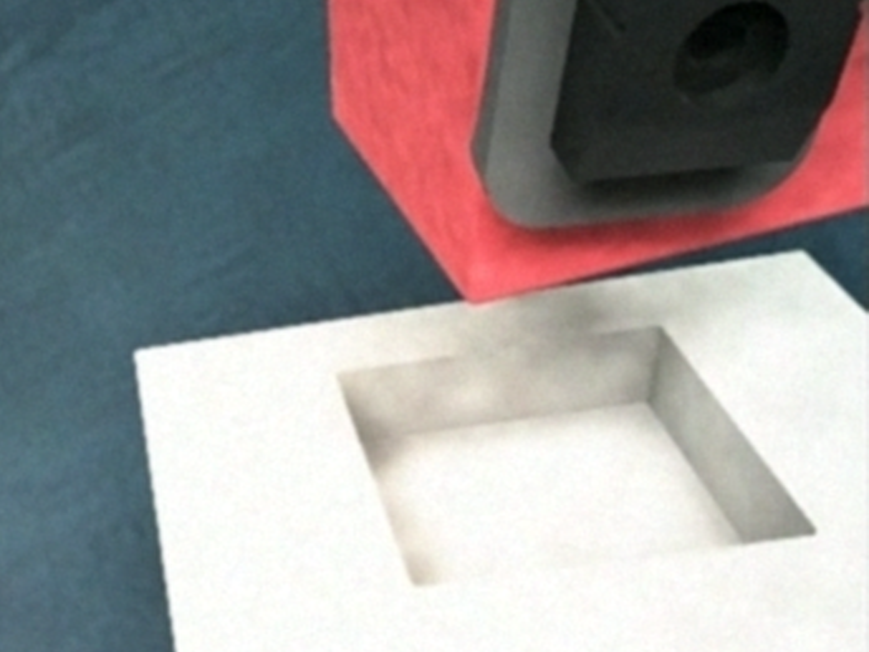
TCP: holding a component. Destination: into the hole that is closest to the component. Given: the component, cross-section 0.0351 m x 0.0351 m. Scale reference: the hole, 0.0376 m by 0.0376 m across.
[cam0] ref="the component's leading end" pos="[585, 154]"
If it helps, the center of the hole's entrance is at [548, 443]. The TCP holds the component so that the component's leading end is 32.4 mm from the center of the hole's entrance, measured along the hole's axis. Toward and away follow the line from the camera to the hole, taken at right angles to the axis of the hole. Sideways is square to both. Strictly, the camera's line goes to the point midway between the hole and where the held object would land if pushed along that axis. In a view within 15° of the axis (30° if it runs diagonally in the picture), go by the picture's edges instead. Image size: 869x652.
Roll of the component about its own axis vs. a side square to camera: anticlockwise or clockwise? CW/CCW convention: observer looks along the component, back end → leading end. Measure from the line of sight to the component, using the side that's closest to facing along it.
anticlockwise

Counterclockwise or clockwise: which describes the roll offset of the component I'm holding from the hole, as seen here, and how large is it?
Counterclockwise, 7°.

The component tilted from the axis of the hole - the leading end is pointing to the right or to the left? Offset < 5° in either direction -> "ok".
ok

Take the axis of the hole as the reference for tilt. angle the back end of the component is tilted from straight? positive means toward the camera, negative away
+4°
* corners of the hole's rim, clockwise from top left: [334, 372], [660, 324], [820, 534], [412, 588]
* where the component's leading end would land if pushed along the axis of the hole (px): [549, 445]
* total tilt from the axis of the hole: 4°
